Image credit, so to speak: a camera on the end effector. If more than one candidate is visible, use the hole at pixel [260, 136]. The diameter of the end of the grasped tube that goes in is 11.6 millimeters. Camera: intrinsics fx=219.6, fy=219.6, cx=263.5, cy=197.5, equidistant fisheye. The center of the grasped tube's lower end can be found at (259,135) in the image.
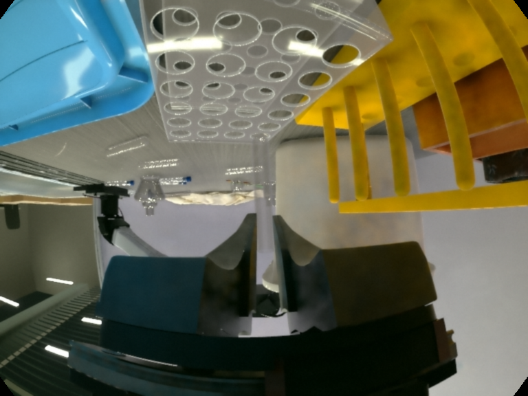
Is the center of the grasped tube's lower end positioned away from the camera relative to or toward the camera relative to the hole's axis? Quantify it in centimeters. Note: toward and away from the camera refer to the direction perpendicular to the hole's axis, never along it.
toward, 0.93 cm
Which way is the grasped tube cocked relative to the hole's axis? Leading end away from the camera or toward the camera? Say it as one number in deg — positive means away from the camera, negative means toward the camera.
-6
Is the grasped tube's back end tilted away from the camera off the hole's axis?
yes
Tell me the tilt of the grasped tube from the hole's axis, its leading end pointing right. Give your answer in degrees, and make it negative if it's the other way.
-1
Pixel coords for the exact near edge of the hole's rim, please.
(260,133)
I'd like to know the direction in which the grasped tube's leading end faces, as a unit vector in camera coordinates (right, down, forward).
[-0.05, -1.00, -0.05]
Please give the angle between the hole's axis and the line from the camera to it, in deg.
71 degrees
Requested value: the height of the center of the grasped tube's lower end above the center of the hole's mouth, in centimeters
0.22 cm
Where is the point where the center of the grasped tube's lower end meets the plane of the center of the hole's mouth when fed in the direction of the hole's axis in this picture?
(259,132)
